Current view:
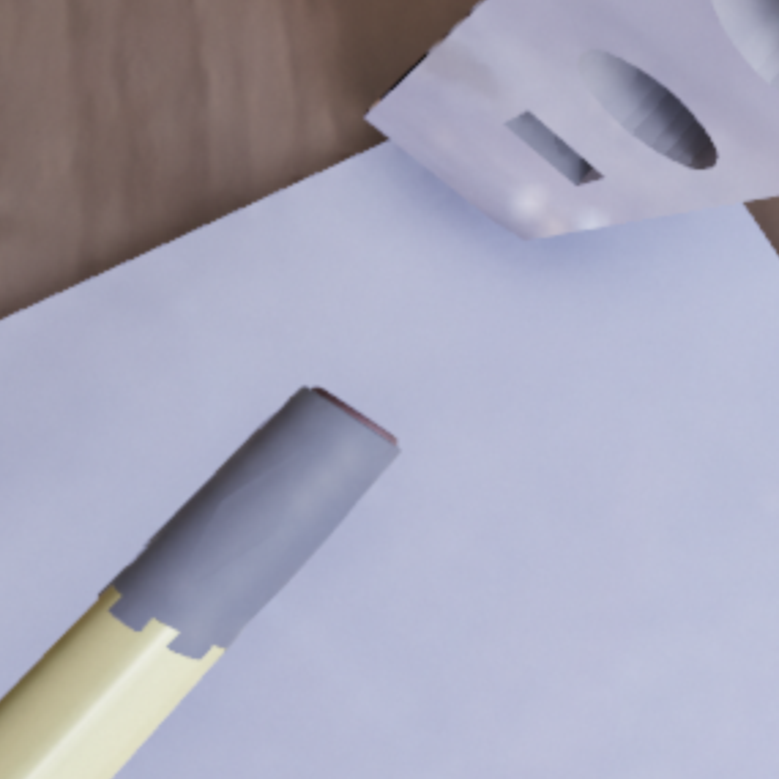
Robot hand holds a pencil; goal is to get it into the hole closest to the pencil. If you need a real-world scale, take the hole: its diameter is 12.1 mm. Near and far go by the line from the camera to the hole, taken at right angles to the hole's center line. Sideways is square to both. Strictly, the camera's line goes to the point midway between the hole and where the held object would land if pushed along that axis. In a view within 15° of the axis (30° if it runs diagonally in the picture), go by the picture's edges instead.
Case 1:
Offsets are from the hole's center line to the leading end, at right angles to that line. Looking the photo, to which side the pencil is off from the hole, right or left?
Left
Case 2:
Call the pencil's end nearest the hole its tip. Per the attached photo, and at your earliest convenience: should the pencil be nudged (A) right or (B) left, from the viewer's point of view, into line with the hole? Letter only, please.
A
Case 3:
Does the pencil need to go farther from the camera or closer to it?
Closer to the camera, by 4.0 mm.
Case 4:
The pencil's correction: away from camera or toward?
Toward the camera.
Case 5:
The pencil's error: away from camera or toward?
Away from the camera.
